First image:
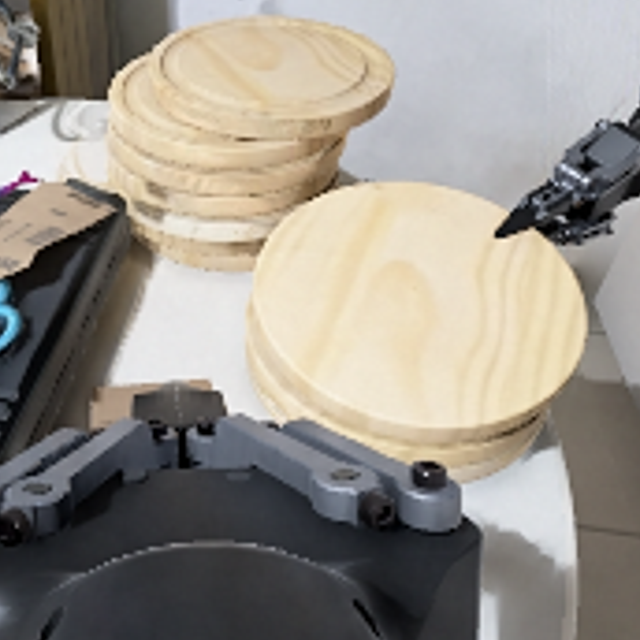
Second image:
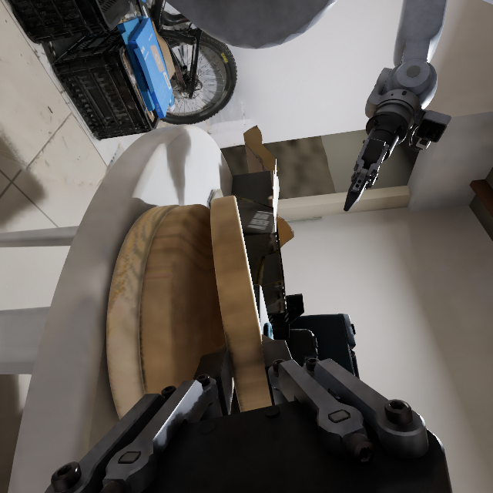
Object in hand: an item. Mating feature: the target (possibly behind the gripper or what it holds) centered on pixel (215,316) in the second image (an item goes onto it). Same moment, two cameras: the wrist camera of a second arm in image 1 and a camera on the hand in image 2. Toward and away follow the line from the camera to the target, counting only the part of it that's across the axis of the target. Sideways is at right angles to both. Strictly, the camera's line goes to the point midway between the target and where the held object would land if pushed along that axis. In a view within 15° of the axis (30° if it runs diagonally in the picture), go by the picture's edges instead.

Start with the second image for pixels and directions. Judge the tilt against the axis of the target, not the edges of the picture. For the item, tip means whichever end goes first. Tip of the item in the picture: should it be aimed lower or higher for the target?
higher

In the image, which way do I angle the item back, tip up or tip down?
Tip up

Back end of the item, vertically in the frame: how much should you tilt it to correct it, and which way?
7°, down

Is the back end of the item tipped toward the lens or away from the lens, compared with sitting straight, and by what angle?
Away from the lens, 6°

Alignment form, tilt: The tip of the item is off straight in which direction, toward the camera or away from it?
The tip is off straight by 6° toward the camera.

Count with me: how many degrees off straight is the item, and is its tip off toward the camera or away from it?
6 degrees, toward the camera.
